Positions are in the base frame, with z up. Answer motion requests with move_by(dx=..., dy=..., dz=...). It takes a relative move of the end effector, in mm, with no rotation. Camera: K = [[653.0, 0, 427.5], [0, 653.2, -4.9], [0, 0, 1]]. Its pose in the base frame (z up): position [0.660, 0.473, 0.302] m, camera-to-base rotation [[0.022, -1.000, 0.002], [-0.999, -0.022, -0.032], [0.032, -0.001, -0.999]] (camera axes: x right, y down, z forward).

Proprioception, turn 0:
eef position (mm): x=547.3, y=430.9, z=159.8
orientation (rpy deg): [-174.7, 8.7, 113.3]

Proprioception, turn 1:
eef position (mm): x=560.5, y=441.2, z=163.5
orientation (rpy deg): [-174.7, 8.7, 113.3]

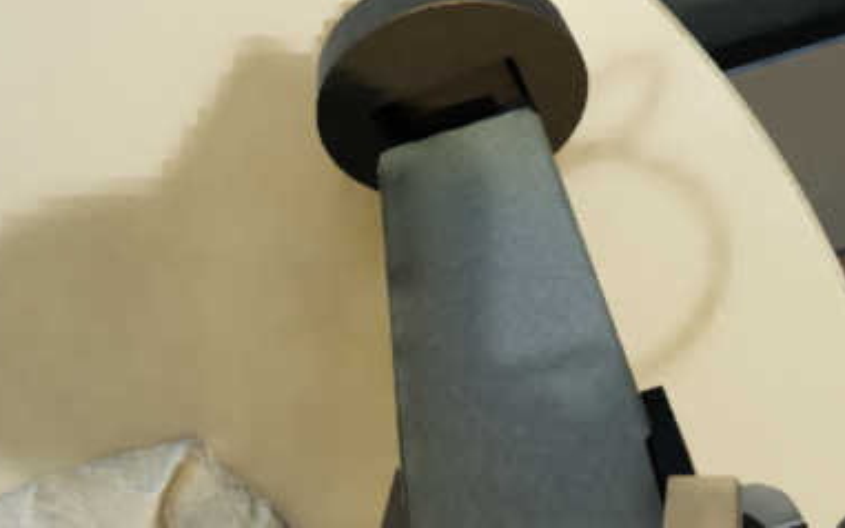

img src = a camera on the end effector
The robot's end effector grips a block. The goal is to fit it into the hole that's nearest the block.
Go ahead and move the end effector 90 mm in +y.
move_by(dx=0.0, dy=90.0, dz=0.0)
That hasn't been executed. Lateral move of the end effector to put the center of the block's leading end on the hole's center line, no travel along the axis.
move_by(dx=-3.0, dy=-0.3, dz=-2.1)
